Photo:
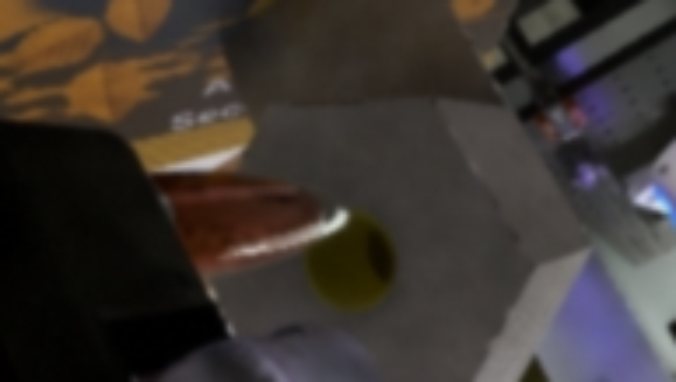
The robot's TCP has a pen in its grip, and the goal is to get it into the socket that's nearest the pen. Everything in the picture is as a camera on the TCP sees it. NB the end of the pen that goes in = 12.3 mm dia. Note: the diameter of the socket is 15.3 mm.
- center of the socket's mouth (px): (349,260)
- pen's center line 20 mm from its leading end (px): (275,217)
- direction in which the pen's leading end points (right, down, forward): [0.52, 0.09, 0.85]
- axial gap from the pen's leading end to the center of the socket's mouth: 14.6 mm
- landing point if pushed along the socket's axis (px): (374,209)

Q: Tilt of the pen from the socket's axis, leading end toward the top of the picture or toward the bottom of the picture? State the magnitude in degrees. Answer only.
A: 1° down

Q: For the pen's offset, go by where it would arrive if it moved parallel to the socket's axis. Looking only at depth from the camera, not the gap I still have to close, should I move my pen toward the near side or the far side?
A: Toward the far side.

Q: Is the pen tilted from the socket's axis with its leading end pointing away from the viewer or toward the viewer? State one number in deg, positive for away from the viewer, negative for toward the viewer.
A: -1
